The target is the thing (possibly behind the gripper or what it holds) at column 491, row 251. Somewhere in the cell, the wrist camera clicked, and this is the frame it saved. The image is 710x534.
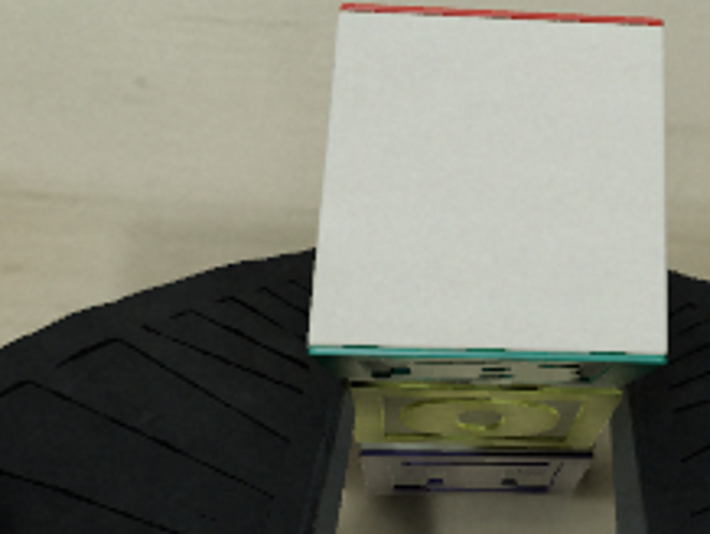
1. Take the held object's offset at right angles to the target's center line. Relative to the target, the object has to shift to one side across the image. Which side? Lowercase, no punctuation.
right

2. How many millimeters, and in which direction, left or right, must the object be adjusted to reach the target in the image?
0.7 mm, right

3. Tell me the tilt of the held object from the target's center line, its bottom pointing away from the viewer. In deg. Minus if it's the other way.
9.5

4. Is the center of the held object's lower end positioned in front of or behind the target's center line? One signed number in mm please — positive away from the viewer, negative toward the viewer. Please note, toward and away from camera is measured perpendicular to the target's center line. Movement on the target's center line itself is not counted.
0.0

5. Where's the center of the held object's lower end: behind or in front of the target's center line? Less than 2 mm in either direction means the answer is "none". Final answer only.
none

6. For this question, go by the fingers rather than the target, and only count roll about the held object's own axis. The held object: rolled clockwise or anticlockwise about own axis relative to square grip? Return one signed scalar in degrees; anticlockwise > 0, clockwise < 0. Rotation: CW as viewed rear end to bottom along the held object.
1.2
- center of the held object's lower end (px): (487, 235)
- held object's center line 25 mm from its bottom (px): (495, 186)
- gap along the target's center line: 4.8 mm
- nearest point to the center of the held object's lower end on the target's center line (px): (493, 236)
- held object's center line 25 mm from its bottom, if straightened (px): (501, 141)
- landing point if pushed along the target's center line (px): (485, 250)
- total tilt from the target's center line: 9.5°
